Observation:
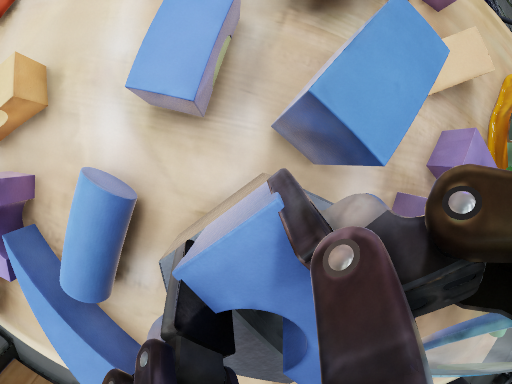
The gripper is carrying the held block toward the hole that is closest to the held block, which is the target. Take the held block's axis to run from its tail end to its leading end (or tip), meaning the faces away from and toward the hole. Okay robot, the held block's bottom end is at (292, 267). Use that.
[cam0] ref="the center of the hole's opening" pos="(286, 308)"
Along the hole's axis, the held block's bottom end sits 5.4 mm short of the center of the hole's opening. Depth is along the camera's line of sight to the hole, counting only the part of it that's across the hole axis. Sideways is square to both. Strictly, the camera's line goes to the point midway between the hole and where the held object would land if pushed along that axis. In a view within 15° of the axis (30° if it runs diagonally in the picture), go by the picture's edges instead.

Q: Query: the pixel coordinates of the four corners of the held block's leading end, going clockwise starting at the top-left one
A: (204, 226), (277, 173), (364, 296), (301, 331)
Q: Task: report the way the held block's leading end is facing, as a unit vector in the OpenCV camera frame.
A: [0.08, -0.23, 0.97]
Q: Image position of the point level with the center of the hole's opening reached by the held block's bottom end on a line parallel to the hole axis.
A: (289, 262)
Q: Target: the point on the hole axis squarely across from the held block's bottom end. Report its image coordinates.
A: (288, 314)
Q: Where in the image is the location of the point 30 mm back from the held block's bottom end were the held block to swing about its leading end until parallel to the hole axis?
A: (313, 303)
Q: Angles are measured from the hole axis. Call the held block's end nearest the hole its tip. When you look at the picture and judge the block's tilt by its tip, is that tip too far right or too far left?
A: The tip is too far right.
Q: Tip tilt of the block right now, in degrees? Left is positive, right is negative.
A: -11.8°
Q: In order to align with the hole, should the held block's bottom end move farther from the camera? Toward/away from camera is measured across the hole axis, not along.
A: yes
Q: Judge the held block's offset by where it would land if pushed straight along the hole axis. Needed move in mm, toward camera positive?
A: -23.6 mm
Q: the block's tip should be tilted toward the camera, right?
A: no
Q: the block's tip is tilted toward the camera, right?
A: yes
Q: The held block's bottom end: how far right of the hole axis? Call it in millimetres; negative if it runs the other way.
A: 10.7
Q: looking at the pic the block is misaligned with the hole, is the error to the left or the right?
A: to the right
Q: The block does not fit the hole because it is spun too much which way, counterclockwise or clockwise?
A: counterclockwise
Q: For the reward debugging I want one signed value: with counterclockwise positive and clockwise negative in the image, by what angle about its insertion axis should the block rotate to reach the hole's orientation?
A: -1.7°
